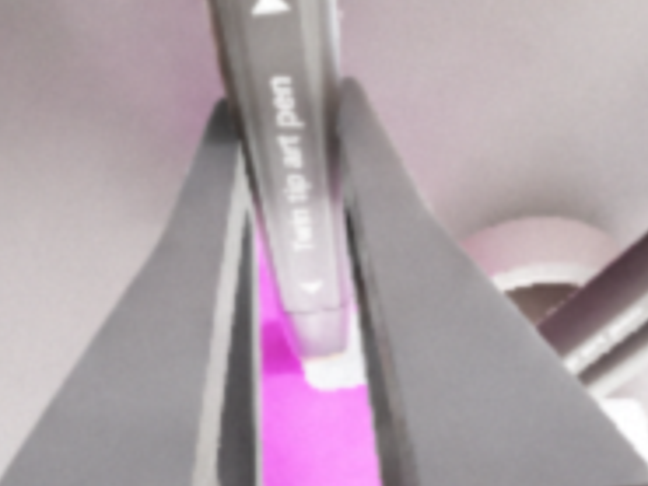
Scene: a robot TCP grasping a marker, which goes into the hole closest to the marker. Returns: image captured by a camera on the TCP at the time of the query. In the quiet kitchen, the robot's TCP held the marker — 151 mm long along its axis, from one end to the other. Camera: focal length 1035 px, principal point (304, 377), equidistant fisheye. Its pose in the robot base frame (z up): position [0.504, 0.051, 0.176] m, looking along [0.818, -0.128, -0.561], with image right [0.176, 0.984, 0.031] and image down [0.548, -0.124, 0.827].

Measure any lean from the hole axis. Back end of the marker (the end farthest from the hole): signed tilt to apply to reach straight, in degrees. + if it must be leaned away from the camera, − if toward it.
15°

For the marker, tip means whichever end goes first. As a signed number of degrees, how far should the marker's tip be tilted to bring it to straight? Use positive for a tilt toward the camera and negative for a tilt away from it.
+15°

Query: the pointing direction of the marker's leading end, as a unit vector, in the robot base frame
[0.97, -0.10, -0.24]

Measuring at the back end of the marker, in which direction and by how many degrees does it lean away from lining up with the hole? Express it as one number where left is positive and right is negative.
-3°

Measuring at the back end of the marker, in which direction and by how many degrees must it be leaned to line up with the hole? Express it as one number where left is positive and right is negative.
+3°

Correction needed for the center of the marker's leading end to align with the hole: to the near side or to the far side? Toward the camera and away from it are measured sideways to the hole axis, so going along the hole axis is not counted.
Near side

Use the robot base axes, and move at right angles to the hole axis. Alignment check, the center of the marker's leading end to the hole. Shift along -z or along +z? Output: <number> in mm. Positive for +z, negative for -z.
1.7

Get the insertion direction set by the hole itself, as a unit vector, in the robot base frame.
[1.00, 0.00, 0.00]

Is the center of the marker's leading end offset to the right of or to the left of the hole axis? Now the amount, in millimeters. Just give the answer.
4.3 mm left

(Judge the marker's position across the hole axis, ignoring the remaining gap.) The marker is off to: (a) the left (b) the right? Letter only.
a

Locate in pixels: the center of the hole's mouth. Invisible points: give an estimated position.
(345, 350)

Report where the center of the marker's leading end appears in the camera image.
(320, 339)

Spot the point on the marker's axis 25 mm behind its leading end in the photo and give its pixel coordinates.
(312, 286)

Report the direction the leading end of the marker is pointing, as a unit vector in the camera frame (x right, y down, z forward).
[0.07, 0.34, 0.94]

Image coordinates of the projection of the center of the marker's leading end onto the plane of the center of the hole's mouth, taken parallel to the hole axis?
(322, 346)

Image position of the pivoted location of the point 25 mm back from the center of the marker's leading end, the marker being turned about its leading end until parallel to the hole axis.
(297, 259)
